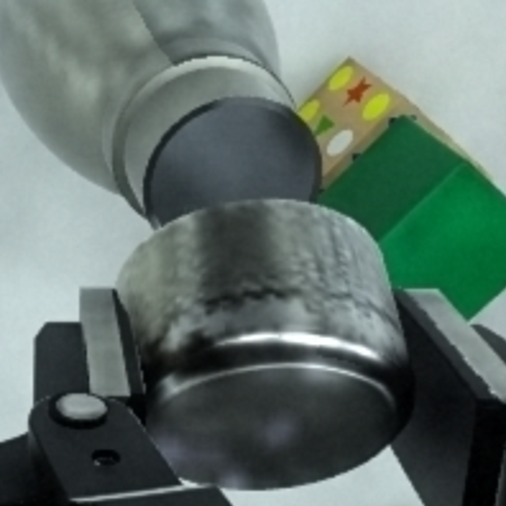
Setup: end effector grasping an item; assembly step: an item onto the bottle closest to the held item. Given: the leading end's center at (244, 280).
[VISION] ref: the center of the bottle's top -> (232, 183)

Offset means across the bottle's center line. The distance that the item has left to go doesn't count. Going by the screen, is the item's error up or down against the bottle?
The error is down on the screen.
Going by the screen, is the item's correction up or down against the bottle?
The correction is up on the screen.
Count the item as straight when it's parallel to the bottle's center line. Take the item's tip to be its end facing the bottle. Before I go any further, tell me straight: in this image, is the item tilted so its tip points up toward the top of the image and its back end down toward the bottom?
Yes
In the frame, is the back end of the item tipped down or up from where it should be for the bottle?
down
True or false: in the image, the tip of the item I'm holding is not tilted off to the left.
True
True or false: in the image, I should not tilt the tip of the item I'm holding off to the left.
False
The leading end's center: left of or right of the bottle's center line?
Left
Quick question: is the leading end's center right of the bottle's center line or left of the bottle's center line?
Left
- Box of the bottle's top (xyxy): [143, 96, 322, 264]
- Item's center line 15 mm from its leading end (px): (258, 362)
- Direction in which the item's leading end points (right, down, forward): [0.03, -0.77, 0.64]
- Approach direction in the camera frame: [-0.06, -0.44, 0.90]
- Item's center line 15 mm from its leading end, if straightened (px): (276, 329)
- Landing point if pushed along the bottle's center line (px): (193, 200)
